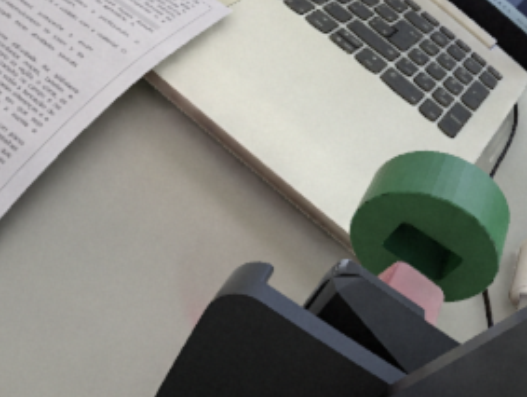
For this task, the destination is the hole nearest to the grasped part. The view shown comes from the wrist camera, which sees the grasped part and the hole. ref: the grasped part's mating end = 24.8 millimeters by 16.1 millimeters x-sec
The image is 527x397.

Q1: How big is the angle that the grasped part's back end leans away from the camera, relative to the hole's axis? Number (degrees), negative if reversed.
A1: 3.0
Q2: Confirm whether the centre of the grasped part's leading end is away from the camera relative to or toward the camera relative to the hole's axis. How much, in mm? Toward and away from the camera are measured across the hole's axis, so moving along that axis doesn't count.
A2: 0.5 mm away
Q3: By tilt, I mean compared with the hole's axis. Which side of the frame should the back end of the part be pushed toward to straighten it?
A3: Right
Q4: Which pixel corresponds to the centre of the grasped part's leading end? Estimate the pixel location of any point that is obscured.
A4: (412, 281)
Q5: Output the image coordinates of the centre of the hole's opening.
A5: (422, 252)
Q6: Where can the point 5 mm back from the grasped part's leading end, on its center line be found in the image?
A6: (407, 291)
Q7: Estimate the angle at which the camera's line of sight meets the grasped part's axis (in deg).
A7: 54.9
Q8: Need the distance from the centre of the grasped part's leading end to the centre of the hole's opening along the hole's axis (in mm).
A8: 13.8
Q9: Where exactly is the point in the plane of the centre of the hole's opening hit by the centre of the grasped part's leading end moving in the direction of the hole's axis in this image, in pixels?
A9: (422, 253)
